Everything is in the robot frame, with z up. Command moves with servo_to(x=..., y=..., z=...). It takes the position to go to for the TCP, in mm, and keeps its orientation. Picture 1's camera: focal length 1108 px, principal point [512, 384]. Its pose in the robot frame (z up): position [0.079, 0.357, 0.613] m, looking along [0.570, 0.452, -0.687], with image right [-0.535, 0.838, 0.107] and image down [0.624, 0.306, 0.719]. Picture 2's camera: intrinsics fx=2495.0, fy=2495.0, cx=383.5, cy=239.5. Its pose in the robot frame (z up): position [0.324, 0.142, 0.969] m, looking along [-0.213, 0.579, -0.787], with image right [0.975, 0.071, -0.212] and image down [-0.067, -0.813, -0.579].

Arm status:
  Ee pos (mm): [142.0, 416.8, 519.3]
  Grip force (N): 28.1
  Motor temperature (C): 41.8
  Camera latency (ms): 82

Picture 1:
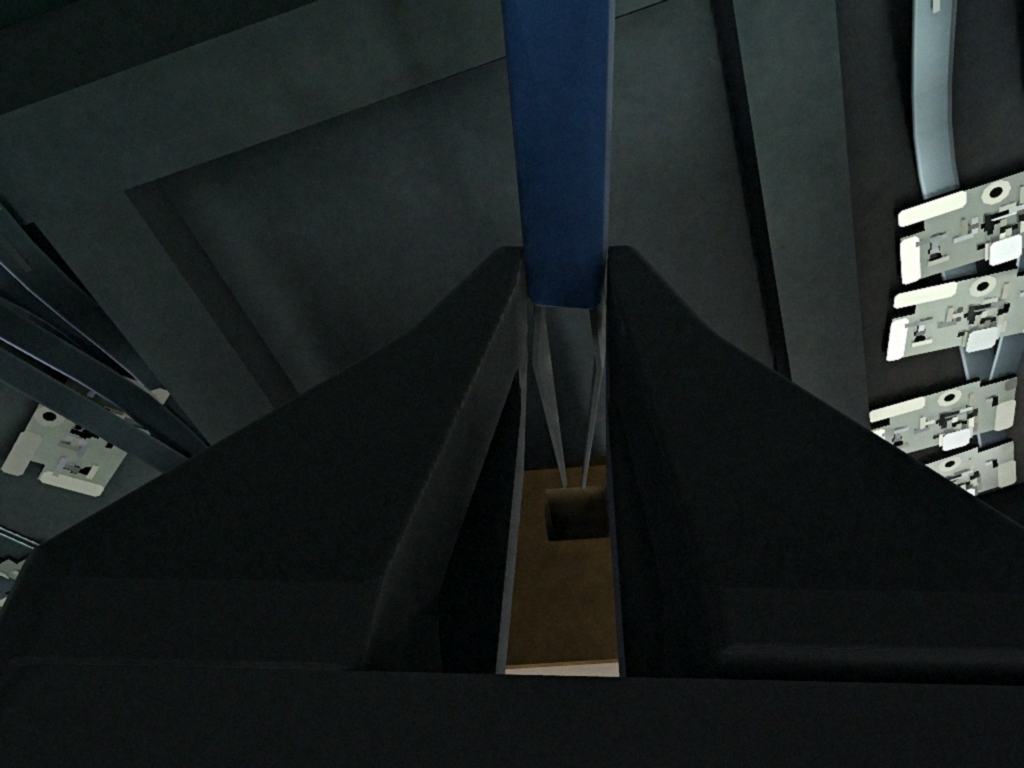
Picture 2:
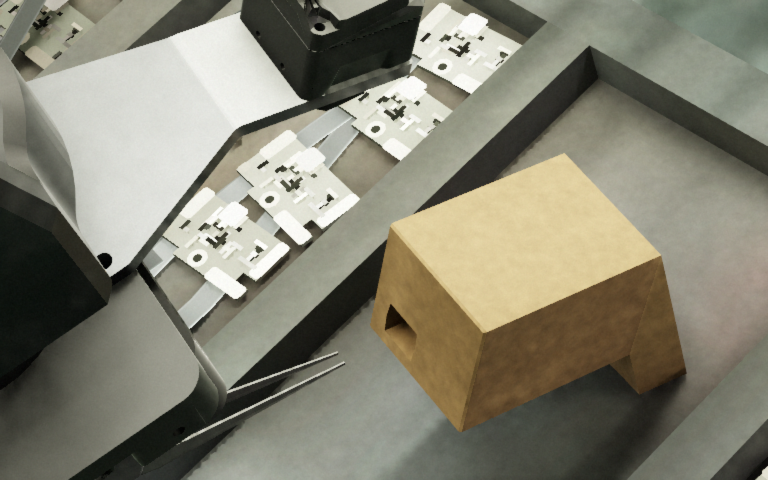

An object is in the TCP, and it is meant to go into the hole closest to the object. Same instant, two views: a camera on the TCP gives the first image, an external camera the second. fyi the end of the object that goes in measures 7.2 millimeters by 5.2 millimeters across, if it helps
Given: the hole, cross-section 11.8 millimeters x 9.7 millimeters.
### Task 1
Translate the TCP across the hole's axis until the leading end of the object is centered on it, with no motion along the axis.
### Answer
servo_to(x=142.0, y=416.8, z=519.3)
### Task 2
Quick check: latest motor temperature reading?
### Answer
41.8 C
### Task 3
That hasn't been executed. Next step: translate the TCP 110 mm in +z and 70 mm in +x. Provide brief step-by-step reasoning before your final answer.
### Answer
Now at [142.0, 416.8, 519.3]
Move by [70.0, 0.0, 110.0]
x: 142.0 + 70.0 = 212.0
y: 416.8 + 0.0 = 416.8
z: 519.3 + 110.0 = 629.3
=> servo_to(x=212.0, y=416.8, z=629.3)
